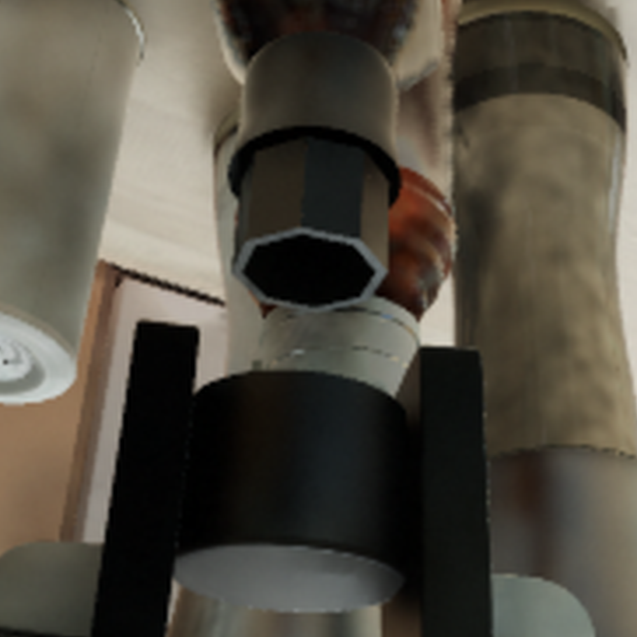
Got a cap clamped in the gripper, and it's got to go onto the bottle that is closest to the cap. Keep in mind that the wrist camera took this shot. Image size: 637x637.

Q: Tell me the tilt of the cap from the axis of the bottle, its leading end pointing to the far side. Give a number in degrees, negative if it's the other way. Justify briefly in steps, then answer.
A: If it were straight, the cap would be seen about 64° from end-on
It's seen about 65° from end-on
Its tail end leans 65 - 64 = 1° to the far side, so its leading end points to the near side
Answer: -1

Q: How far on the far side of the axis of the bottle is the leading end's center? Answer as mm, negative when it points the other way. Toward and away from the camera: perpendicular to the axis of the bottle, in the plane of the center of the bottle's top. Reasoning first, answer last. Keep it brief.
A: Leading end at (297, 419), bottle at (308, 272)
Gap along the axis ≈ 28.5 mm
Pushed straight on, it lands at (311, 223)
Its miss has a component of 49.8 px to the near side
Scale that way ≈ 4.14 px/mm
Offset = 49.8 / 4.14 = 12.0 mm
Answer: -12.0
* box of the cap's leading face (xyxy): [186, 368, 408, 462]
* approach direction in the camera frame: [0.09, -0.71, 0.70]
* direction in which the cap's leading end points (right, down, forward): [0.09, -0.72, 0.69]
